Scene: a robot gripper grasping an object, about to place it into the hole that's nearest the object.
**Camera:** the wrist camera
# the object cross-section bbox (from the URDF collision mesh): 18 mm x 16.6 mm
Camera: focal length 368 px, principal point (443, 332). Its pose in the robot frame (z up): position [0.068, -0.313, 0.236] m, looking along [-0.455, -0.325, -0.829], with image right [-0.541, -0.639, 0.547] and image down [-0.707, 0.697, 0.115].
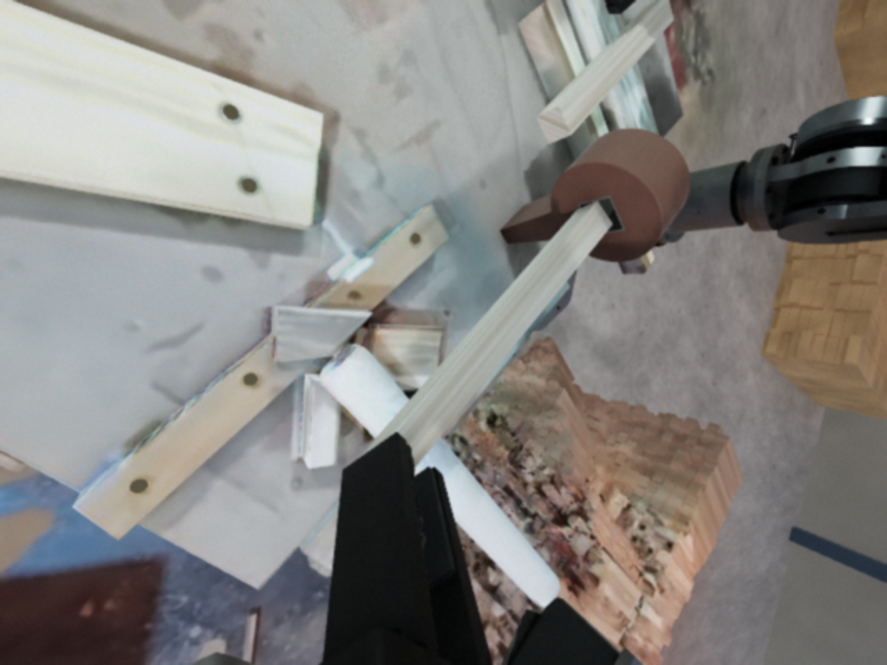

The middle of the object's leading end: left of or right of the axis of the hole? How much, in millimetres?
left, 3 mm

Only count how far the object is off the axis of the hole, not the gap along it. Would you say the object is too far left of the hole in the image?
Yes

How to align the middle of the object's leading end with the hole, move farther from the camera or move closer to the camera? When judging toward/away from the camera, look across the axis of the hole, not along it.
closer

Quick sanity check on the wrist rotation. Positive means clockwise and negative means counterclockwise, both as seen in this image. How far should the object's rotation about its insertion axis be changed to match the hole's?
10°

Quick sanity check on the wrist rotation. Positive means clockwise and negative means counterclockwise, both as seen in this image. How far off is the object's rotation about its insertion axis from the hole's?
-10°

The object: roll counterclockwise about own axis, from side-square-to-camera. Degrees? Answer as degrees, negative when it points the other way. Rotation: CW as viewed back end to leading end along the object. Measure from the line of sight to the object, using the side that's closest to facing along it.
-23

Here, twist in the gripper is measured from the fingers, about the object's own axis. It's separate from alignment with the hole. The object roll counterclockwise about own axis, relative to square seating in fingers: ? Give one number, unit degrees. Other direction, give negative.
11

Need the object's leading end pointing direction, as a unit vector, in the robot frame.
[0.00, -1.00, 0.00]

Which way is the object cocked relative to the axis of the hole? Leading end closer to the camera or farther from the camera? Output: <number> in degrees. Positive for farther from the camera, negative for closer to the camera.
0

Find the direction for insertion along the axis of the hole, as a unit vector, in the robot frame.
[0.00, -1.00, 0.00]

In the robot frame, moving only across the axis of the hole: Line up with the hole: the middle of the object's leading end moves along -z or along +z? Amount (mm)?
+z, 4 mm

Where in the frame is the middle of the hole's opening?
(600, 217)

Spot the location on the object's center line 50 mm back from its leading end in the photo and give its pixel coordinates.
(551, 267)

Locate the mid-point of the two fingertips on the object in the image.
(394, 474)

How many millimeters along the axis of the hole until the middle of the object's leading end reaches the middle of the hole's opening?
0 mm

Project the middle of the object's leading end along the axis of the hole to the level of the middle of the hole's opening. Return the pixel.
(594, 216)

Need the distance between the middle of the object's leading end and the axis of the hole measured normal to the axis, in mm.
4 mm
